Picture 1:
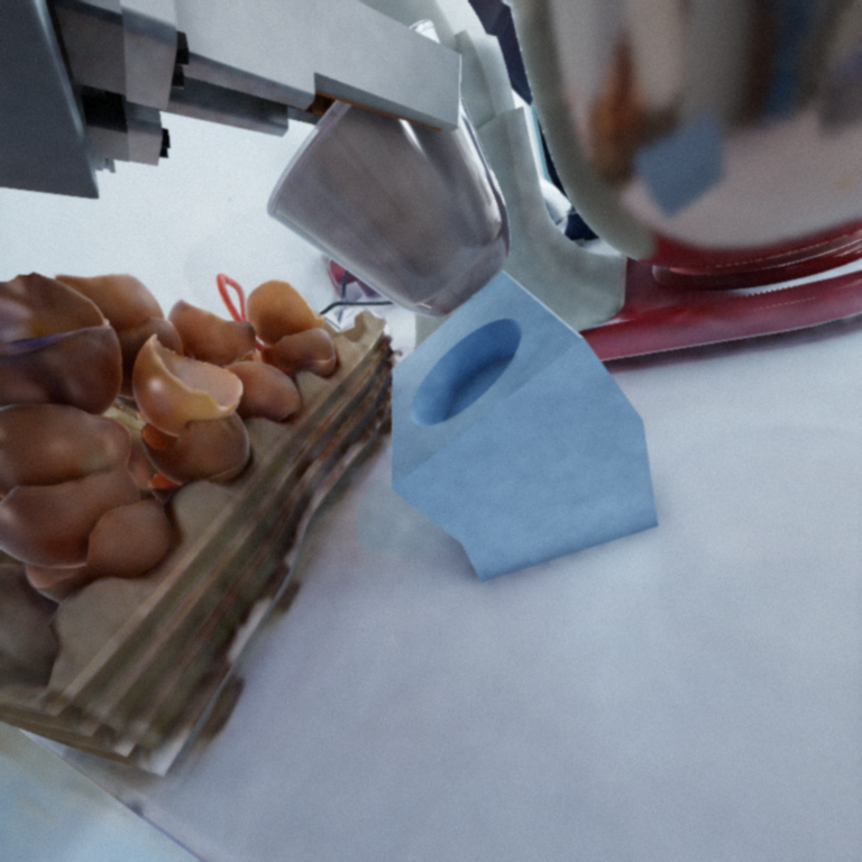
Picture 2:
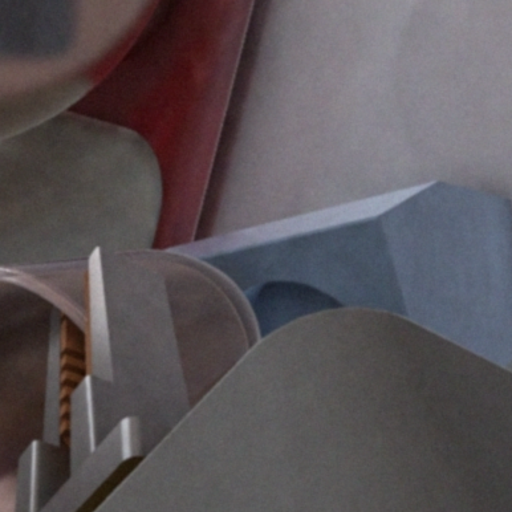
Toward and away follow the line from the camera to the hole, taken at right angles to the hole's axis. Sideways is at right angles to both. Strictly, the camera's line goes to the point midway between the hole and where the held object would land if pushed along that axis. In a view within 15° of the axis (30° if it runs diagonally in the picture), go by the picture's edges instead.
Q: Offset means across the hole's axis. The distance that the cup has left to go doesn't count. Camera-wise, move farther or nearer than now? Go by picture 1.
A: Nearer
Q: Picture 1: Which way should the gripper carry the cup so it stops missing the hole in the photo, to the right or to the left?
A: It should carry it to the left.
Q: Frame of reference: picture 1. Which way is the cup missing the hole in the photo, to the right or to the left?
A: It's missing it to the right.
